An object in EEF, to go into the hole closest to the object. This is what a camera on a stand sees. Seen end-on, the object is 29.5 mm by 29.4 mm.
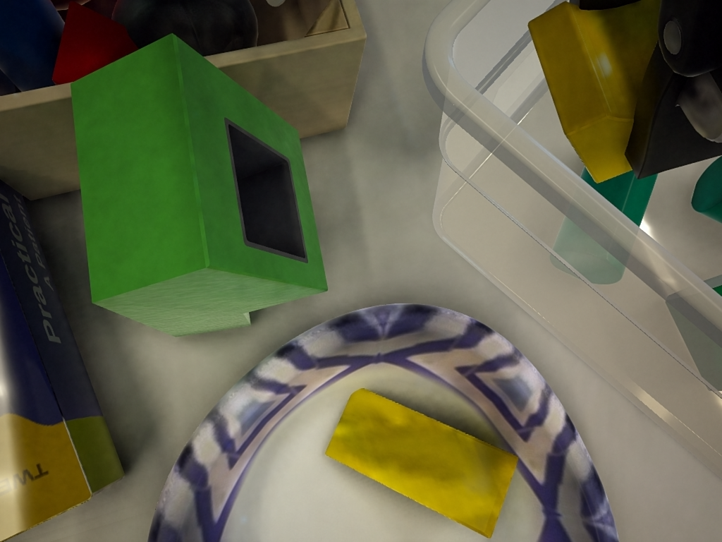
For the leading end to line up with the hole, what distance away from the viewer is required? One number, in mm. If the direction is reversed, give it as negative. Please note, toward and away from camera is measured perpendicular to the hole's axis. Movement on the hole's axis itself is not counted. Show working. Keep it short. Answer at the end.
Leading end at (562, 108), hole at (269, 196)
Gap along the axis ≈ 75.4 mm
Pushed straight in, it lands at (278, 203)
Its miss has a component of 5.6 px away from the viewer
Scale that way ≈ 1.58 px/mm
Offset = 5.6 / 1.58 = 3.5 mm
Final answer: -3.5

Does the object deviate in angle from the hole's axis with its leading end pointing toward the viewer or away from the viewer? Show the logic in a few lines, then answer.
Leading end at (562, 108)
10 mm back along its center line: (608, 86)
If it were straight, that would be at (609, 92)
The difference has a component of 1.6 px toward the viewer
At about 0.89 px/mm, that's 1.6 / 0.89 = 1.8 mm
Its back end leans asin(1.8 / 10) = 10° that way, so its leading end points away from the viewer
Final answer: Away

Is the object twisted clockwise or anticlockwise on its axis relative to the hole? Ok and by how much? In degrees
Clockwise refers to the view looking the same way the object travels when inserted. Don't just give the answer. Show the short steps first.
Across its leading end, its midline runs from (545, 57) to (581, 162)
Matched to the hole, that would run from (542, 52) to (584, 166)
So it's rolled about 9° clockwise
Final answer: Clockwise, 9°

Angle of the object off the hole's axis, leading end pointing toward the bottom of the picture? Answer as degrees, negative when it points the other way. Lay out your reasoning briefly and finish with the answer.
Leading end at (562, 108)
10 mm back along its center line: (608, 86)
If it were straight, that would be at (609, 92)
The difference has a component of 5.9 px toward the top of the picture
At about 4.61 px/mm, that's 5.9 / 4.61 = 1.3 mm
Its back end leans asin(1.3 / 10) = 7° that way, so its leading end points toward the bottom of the picture
Final answer: 7

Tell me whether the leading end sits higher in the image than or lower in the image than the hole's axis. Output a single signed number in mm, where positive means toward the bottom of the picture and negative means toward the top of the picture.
2.7
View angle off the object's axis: 85°
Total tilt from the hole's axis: 13°
